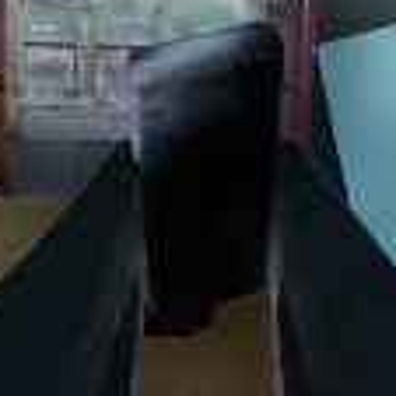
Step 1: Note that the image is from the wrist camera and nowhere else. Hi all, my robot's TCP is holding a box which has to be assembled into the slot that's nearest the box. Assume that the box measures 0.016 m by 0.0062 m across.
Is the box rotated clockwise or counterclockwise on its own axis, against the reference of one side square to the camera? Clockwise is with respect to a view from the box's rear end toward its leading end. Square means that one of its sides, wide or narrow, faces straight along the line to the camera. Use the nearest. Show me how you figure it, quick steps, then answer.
Across its leading end, its midline runs from (147, 310) to (264, 275)
Square to the camera, that would run from (145, 292) to (268, 292)
So it's rolled about 18° counterclockwise
Answer: counterclockwise
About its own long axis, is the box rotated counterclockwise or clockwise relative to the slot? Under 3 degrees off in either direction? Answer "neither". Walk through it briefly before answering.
Across its leading end, its midline runs from (147, 310) to (264, 275)
Matched to the slot, that would run from (145, 291) to (268, 294)
So it's rolled about 19° counterclockwise
Answer: counterclockwise
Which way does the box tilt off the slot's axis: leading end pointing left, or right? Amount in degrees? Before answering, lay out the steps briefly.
Leading end at (206, 292)
30 mm back along its center line: (206, 147)
If it were straight, that would be at (211, 148)
The difference has a component of 4.5 px left
At about 9.17 px/mm, that's 4.5 / 9.17 = 0.5 mm
Its rear end leans asin(0.5 / 30) = 1° that way, so its leading end points right
Answer: right, 1 degree
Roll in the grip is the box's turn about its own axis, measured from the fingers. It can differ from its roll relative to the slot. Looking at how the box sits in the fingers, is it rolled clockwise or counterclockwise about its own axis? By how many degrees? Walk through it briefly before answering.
Across its leading end, its midline runs from (147, 310) to (264, 275)
Square in the fingers, that would run from (145, 291) to (268, 293)
So it's rolled about 19° counterclockwise
Answer: counterclockwise, 19 degrees
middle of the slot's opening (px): (145, 304)
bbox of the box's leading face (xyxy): [141, 258, 272, 329]
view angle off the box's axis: 30 degrees
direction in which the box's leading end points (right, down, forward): [0.01, 0.75, 0.66]
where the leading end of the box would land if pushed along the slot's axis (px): (206, 308)
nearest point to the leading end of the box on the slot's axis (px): (145, 287)
